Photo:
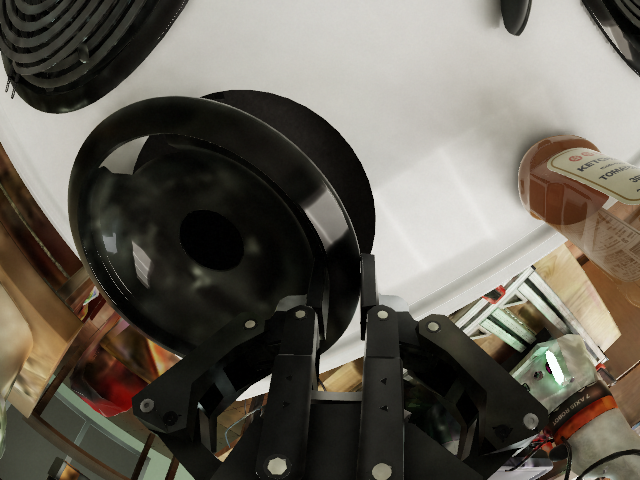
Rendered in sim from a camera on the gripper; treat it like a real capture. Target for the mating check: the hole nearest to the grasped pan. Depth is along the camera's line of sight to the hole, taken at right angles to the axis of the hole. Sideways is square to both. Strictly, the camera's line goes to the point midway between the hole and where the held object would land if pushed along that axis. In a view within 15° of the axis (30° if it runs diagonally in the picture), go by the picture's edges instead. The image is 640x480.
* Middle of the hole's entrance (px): (240, 226)
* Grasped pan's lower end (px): (211, 240)
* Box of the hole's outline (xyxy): [132, 89, 375, 325]
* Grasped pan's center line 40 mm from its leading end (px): (184, 278)
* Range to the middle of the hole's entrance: 20.3 cm
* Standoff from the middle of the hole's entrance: 11.4 mm
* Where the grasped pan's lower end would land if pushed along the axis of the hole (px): (217, 233)
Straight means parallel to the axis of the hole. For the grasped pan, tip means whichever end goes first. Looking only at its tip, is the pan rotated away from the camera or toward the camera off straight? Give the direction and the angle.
Toward the camera, 5°
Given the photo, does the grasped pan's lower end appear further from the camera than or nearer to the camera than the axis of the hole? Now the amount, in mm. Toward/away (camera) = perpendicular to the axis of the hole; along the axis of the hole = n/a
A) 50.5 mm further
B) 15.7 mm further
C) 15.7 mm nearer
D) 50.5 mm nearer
B
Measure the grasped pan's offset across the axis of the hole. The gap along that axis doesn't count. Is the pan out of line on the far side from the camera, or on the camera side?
On the far side from the camera, 15.7 mm.
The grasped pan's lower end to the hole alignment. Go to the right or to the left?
Right
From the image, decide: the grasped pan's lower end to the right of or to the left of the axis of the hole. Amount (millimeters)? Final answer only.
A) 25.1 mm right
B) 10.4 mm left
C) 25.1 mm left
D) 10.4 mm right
B
